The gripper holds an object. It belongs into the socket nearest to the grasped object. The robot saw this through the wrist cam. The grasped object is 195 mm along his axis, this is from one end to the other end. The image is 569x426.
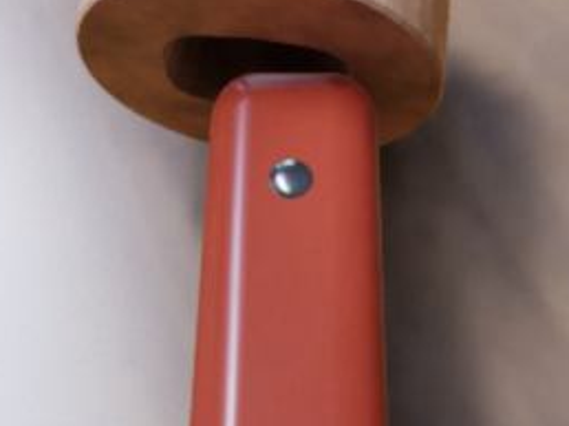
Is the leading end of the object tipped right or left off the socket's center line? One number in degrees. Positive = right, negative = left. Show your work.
Leading end at (295, 87)
30 mm back along its center line: (289, 367)
If it were straight, that would be at (252, 373)
The difference has a component of 35.1 px right
At about 11.0 px/mm, that's 35.1 / 11.0 = 3.2 mm
Its tail end leans asin(3.2 / 30) = 6° that way, so its leading end points left
=> -6
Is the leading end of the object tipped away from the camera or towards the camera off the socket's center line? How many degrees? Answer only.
away, 5°
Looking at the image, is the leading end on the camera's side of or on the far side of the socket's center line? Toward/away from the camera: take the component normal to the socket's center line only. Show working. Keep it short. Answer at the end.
Leading end at (295, 87), socket at (256, 73)
Gap along the axis ≈ 1.3 mm
Pushed straight in, it lands at (296, 76)
Its miss has a component of 3.8 px towards the camera
Scale that way ≈ 4.53 px/mm
Offset = 3.8 / 4.53 = 0.8 mm
=> camera's side
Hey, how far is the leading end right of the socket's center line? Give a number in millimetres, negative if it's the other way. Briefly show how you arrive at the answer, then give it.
Leading end at (295, 87), socket at (256, 73)
Gap along the axis ≈ 1.3 mm
Pushed straight in, it lands at (296, 76)
Its miss has a component of 40.4 px right
Scale that way ≈ 9.37 px/mm
Offset = 40.4 / 9.37 = 4.3 mm
=> 4.3
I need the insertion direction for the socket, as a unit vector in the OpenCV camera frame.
[0.15, -0.81, 0.56]
